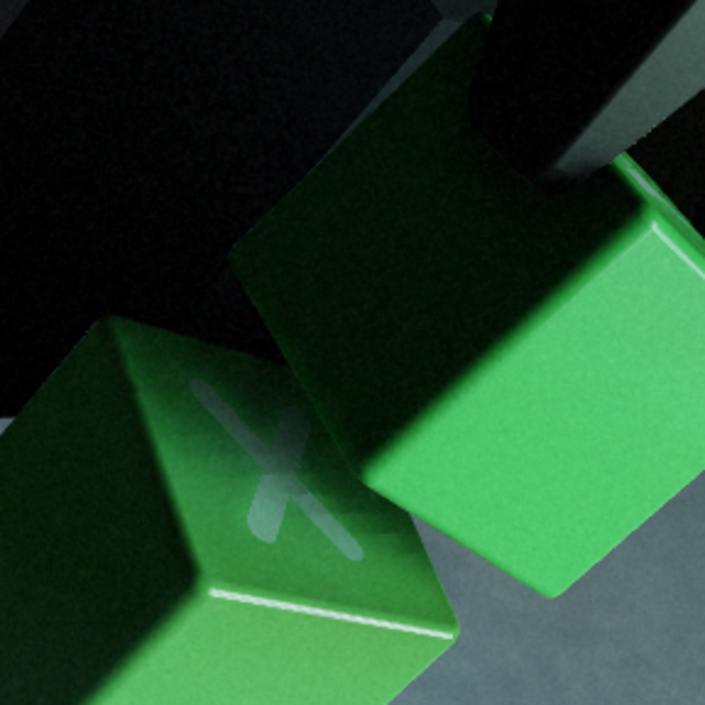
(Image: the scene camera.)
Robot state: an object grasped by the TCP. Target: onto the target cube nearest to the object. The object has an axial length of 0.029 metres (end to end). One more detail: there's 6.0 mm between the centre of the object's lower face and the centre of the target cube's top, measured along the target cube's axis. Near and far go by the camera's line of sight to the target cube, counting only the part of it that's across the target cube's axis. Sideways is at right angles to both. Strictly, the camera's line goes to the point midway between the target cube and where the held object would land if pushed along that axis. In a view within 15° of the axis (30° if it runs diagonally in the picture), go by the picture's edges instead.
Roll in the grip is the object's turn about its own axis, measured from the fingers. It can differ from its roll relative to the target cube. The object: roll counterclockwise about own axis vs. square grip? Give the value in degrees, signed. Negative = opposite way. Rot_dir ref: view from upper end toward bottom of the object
-3
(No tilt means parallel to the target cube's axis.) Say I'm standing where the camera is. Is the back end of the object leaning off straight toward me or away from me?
Away
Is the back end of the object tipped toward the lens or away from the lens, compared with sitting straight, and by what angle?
Away from the lens, 15°
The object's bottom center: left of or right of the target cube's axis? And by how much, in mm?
3.5 mm right
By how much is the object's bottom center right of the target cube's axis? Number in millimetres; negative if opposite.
+3.5
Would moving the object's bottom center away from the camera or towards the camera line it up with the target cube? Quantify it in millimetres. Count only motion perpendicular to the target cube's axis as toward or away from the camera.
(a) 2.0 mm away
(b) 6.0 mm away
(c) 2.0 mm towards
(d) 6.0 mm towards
d
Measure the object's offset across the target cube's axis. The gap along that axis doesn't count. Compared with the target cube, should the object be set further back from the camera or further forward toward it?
Further forward
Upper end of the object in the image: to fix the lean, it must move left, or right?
left
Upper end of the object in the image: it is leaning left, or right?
right
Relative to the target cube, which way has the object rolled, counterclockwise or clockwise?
clockwise
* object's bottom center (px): (386, 430)
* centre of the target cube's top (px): (287, 471)
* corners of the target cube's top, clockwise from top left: (98, 302), (356, 378), (473, 638), (200, 588)
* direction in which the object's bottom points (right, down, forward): [-0.72, 0.66, 0.23]
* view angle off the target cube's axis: 60°
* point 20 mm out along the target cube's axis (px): (441, 310)
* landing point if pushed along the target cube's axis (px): (342, 475)
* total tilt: 15°
